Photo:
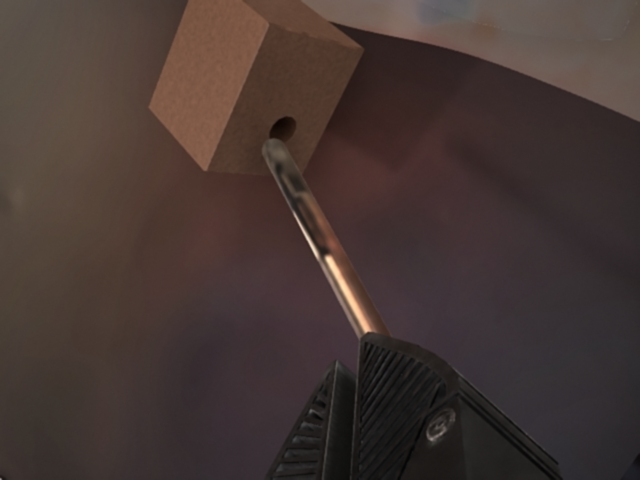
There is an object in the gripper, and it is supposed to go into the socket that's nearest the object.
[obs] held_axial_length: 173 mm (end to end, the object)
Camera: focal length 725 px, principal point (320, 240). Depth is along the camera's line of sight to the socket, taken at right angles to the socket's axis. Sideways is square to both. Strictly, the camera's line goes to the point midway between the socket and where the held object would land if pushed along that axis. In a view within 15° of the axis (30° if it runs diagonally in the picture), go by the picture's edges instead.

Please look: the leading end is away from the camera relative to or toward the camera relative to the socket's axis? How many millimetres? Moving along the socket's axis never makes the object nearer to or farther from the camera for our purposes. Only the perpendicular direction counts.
Toward, 9.8 mm

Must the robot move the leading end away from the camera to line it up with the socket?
Yes

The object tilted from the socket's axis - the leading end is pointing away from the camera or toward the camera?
Away

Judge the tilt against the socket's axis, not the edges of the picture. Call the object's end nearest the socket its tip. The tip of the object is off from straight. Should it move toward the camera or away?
toward

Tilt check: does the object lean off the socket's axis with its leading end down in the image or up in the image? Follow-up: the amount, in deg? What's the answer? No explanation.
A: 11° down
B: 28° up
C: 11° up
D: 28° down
C
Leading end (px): (270, 144)
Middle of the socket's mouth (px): (282, 130)
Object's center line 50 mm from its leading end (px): (330, 254)
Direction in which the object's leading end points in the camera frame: [-0.37, -0.69, 0.62]
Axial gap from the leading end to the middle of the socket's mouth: 9.3 mm
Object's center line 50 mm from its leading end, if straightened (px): (365, 239)
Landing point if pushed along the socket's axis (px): (255, 129)
